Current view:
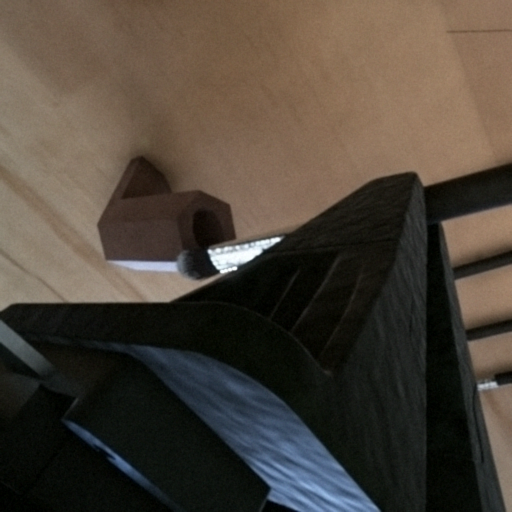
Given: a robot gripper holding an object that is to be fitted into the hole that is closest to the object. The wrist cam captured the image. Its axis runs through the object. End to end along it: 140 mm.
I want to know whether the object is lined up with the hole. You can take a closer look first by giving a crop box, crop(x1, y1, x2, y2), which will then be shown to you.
crop(50, 170, 320, 440)
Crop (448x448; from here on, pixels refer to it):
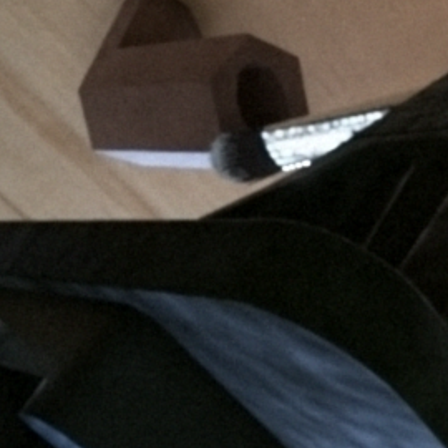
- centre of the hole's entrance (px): (263, 102)
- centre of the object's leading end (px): (214, 166)
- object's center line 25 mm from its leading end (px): (324, 137)
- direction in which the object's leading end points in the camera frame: [-0.78, 0.20, 0.60]
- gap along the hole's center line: 3.8 mm
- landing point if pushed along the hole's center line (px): (201, 165)
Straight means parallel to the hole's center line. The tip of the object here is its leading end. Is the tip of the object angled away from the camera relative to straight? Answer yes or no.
no
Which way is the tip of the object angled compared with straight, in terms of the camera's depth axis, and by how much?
Toward the camera, 6°
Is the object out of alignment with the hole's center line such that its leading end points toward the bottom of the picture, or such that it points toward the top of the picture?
down
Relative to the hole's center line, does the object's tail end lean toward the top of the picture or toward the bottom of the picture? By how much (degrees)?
up, 12°
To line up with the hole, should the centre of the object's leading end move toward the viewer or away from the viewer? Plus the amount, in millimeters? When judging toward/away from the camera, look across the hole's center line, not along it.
away, 14.8 mm
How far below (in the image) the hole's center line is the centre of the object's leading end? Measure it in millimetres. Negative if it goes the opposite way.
11.5
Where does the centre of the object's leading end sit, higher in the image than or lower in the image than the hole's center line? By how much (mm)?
lower, 11.5 mm
